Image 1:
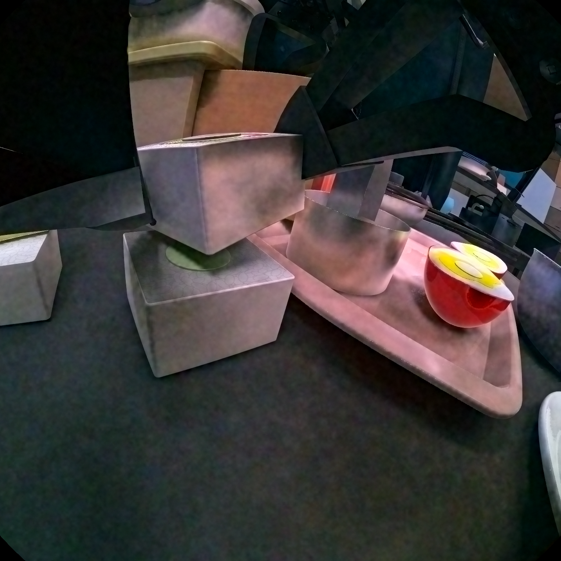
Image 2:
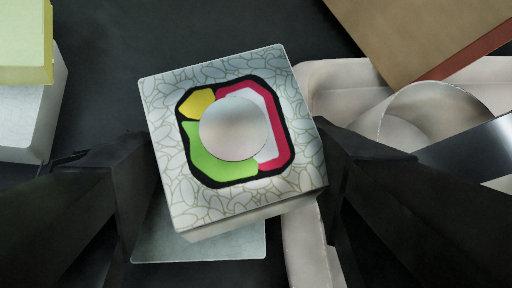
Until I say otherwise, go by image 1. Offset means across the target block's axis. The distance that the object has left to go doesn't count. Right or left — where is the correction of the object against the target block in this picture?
Left

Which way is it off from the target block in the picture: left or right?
Right

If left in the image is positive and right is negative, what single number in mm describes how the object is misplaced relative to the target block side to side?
-4 mm

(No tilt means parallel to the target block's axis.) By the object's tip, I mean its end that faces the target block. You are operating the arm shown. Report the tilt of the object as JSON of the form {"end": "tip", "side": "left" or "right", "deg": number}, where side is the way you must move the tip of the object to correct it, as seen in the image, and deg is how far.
{"end": "tip", "side": "left", "deg": 13.4}

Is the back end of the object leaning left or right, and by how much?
Left, 13.4°

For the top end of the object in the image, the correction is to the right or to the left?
right

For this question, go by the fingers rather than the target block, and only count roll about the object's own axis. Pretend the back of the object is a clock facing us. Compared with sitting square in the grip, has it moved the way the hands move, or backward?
It has moved backward, 15.9°.

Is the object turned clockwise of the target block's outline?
No.

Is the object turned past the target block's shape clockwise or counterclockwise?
counterclockwise

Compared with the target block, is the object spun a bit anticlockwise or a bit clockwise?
anticlockwise

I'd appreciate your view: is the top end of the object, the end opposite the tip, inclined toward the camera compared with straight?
Yes

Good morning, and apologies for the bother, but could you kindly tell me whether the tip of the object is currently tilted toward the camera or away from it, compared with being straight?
Away

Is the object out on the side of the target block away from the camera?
Yes

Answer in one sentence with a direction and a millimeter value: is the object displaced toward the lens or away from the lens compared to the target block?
It is displaced 12 mm away from the lens.

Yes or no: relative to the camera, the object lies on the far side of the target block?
Yes
